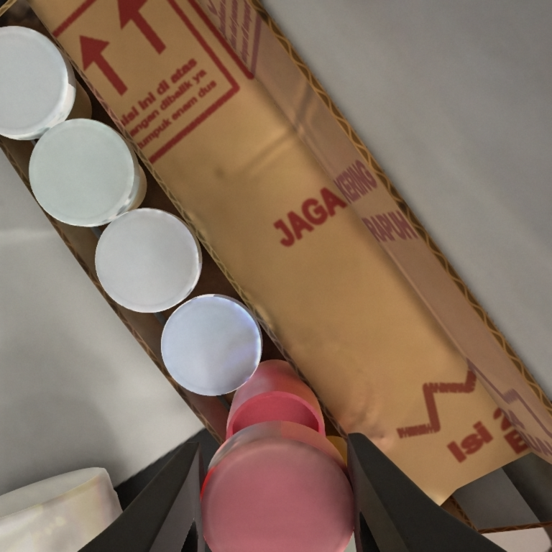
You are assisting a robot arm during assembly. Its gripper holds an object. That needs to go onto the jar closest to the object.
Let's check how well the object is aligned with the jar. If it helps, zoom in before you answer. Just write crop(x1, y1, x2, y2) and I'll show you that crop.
crop(130, 272, 410, 552)
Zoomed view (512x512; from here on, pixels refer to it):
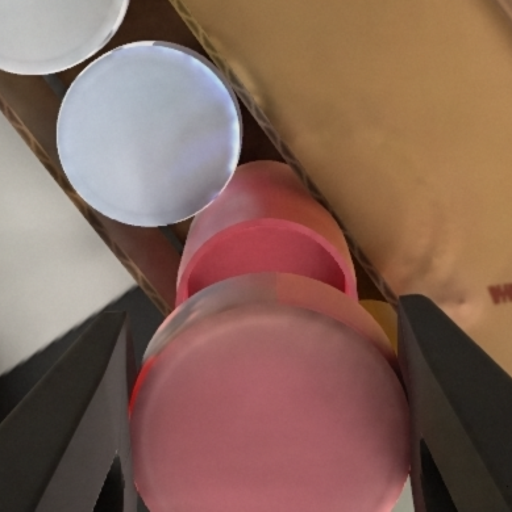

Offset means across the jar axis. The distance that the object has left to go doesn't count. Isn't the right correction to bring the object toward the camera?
Yes

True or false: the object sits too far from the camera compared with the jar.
True

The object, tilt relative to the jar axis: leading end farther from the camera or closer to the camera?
Closer

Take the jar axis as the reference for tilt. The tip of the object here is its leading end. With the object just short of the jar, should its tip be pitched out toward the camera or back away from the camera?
Back away from the camera
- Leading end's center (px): (269, 400)
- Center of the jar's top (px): (267, 308)
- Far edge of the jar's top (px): (269, 399)
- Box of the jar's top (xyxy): [175, 219, 357, 398]
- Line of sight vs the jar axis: 19°
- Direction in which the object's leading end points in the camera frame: [-0.01, -0.11, 0.99]
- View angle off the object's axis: 27°
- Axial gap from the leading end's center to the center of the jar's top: 23.9 mm
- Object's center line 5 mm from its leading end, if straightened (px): (270, 420)
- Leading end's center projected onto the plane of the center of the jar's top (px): (267, 325)
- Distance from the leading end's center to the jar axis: 2.3 mm
